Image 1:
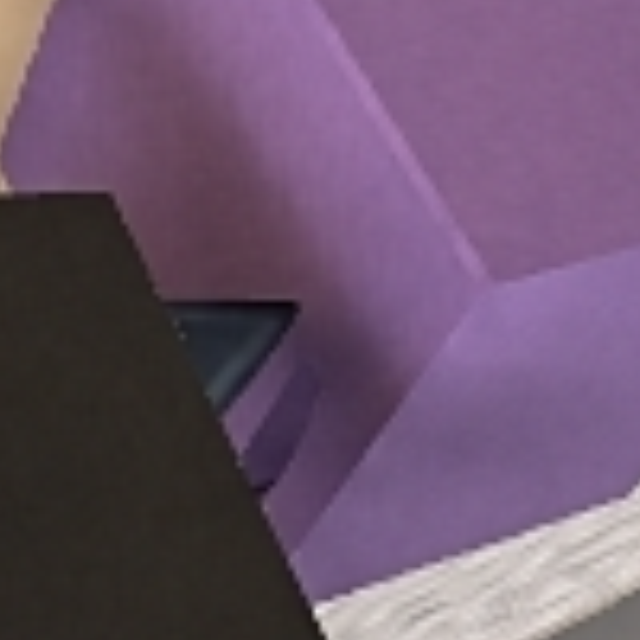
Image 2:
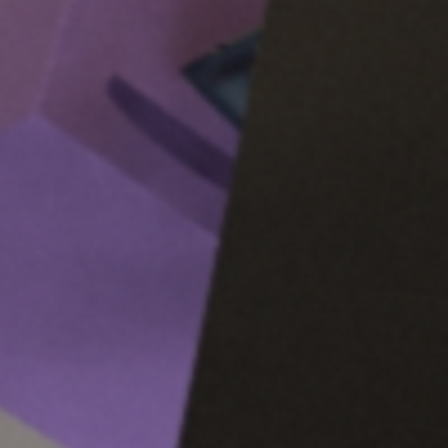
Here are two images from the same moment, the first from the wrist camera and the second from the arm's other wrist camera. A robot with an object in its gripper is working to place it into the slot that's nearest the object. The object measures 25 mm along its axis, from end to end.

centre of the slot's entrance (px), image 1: (269, 452)
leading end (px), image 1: (244, 379)
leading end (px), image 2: (241, 128)
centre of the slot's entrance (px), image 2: (190, 149)
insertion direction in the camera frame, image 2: [-0.70, 0.46, 0.55]
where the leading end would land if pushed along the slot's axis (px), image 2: (231, 134)
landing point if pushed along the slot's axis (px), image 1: (260, 374)

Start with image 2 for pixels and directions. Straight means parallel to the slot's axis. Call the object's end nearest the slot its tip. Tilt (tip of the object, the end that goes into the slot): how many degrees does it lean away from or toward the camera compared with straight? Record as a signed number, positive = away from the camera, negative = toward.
-13°

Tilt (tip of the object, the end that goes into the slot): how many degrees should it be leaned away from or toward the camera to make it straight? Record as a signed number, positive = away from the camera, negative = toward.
13°

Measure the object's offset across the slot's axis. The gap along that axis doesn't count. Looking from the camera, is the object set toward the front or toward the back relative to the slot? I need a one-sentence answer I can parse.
It is set toward the back.

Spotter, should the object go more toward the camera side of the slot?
Yes

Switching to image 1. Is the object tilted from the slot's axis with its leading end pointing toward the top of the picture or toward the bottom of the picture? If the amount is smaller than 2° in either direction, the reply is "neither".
down

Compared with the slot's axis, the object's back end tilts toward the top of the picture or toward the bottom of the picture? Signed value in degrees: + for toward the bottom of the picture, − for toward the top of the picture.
-13
